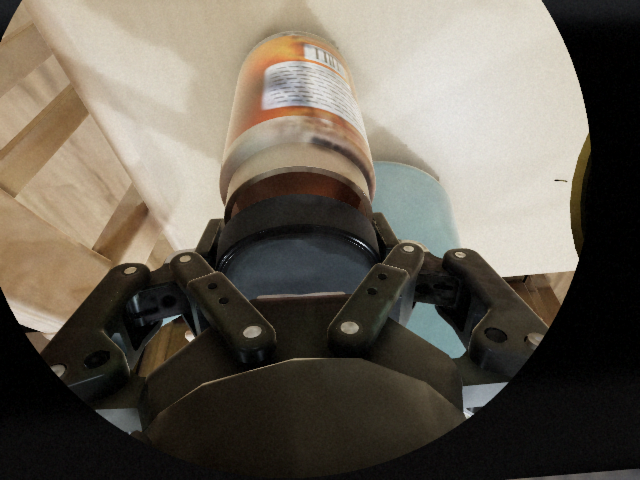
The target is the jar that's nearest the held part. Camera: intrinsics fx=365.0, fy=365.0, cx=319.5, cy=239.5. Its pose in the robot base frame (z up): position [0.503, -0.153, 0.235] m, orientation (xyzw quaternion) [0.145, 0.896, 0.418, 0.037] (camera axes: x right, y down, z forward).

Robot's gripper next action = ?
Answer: Shift the held part 15.0 mm closer to the camera. Then push it straight on.
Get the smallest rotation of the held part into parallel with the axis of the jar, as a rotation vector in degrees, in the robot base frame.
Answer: [0, 1, 0]
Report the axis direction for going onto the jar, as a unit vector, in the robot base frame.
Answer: [0.00, 0.00, -1.00]
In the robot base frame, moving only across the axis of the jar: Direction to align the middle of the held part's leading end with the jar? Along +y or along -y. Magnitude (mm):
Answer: 14.0 mm -y
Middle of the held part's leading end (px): (298, 251)
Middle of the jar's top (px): (299, 225)
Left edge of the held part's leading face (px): (219, 254)
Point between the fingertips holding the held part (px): (297, 224)
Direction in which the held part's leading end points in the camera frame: [-0.07, -0.76, 0.64]
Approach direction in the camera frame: [-0.05, -0.76, 0.65]
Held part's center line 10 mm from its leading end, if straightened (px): (299, 268)
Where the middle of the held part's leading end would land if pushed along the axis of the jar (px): (298, 246)
